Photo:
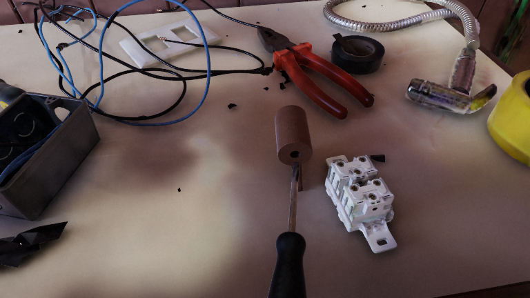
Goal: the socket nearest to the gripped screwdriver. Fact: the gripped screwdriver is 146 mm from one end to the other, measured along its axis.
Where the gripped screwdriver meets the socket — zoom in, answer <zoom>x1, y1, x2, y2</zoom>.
<zoom>250, 110, 350, 210</zoom>
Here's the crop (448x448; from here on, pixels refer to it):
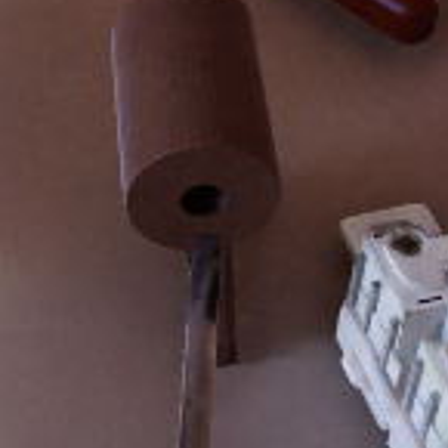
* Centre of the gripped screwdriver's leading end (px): [208, 235]
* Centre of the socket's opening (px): [203, 200]
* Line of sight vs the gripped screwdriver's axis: 46°
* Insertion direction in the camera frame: [-0.03, -0.72, 0.69]
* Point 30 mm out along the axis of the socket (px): [221, 341]
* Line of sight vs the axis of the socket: 48°
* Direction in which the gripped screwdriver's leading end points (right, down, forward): [0.11, -0.69, 0.71]
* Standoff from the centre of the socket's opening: 8.2 mm
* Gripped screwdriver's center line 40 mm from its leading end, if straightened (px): [234, 438]
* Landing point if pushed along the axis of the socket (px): [203, 199]
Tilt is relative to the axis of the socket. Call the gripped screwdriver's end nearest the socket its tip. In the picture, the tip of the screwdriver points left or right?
right
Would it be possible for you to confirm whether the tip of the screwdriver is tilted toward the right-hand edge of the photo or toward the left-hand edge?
It is tilted toward the right-hand edge.
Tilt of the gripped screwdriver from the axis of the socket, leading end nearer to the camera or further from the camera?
Further
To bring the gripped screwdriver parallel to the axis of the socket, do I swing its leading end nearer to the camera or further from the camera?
Nearer
